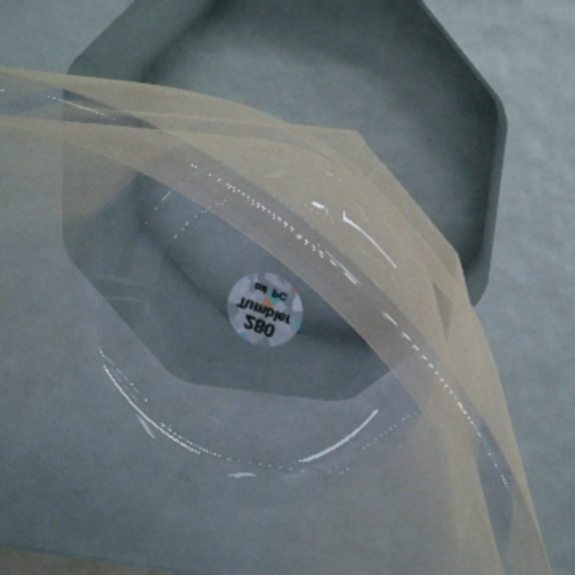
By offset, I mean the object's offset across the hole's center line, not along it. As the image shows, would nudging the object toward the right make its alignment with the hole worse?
No
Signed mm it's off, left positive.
0.7 mm
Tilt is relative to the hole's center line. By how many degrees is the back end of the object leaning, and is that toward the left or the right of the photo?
2°, toward the left.
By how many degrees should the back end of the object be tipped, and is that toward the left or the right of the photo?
2°, toward the right.
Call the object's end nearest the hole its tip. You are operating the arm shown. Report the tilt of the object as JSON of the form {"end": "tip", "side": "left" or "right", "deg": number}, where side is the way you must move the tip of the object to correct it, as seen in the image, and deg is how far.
{"end": "tip", "side": "left", "deg": 2}
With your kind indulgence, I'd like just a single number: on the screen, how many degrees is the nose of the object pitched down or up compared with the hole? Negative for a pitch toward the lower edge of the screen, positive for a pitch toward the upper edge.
+3°
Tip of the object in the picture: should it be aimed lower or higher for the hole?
lower
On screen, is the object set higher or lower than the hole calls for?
lower
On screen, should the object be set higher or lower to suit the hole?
higher
